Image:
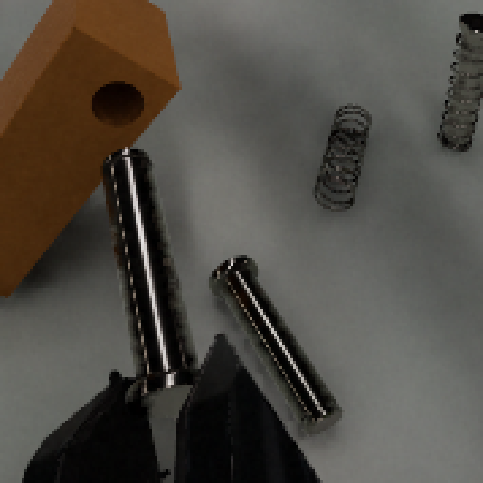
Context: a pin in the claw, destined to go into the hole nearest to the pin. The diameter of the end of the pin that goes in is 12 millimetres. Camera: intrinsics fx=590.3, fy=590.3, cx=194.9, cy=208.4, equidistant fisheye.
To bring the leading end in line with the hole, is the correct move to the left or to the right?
left
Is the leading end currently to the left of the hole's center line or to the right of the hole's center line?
right
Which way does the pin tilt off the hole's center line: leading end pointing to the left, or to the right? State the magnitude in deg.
left, 5.0 degrees
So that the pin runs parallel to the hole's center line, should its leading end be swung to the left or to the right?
right
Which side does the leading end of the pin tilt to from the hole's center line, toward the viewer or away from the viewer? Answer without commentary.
toward
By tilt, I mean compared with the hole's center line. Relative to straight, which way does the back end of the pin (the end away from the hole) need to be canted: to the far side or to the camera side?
Camera side
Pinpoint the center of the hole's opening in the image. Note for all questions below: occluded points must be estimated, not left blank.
x=117, y=104
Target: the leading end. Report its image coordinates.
x=126, y=164
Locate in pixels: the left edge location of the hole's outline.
x=91, y=106
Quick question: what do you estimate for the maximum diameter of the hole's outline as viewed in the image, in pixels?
53 px
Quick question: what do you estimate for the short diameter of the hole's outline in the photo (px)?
44 px
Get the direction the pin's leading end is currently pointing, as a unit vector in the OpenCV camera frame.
[-0.21, -0.78, 0.59]
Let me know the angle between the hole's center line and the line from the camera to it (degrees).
32.8 degrees
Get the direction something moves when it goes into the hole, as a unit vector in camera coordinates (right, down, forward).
[-0.13, -0.68, 0.72]
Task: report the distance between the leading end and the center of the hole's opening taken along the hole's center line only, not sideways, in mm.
22.9 mm
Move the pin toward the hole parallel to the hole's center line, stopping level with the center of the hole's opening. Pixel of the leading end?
x=123, y=110
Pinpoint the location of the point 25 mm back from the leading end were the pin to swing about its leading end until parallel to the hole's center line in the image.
x=132, y=241
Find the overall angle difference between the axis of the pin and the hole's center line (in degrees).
10.4 degrees
